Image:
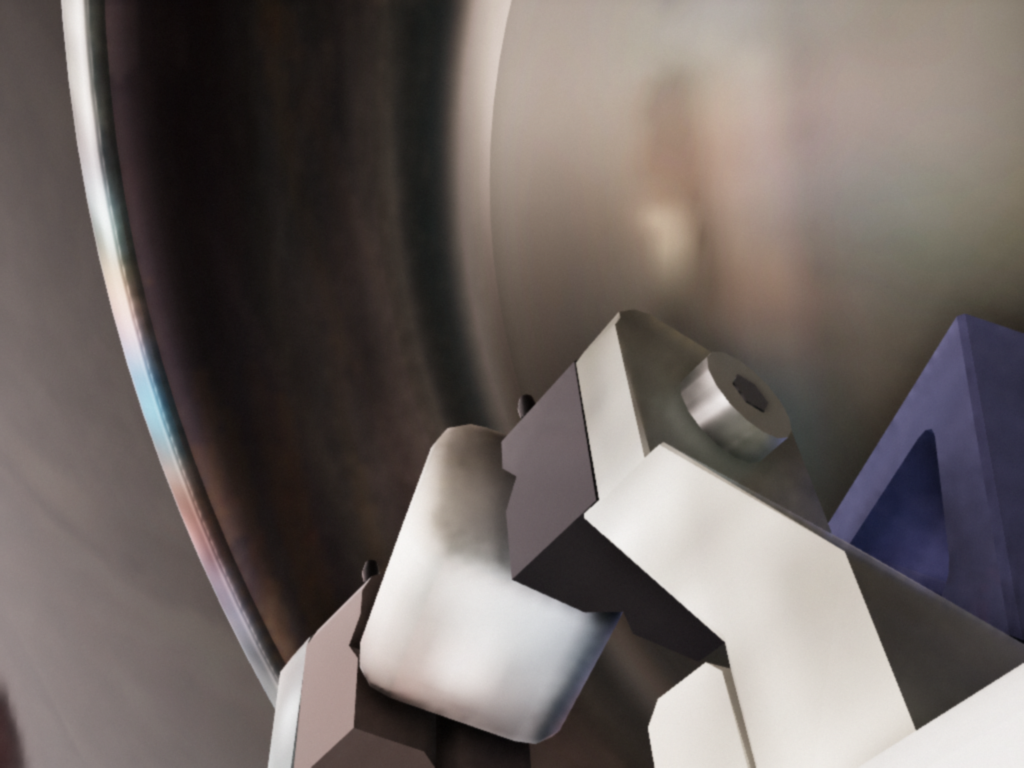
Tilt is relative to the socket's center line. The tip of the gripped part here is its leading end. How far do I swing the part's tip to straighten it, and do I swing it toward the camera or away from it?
4.9°, toward the camera

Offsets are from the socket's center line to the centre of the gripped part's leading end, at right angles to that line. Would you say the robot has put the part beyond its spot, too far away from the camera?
Yes

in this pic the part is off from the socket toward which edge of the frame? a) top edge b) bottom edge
b

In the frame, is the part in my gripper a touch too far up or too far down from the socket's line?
down

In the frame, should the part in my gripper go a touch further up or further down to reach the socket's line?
up
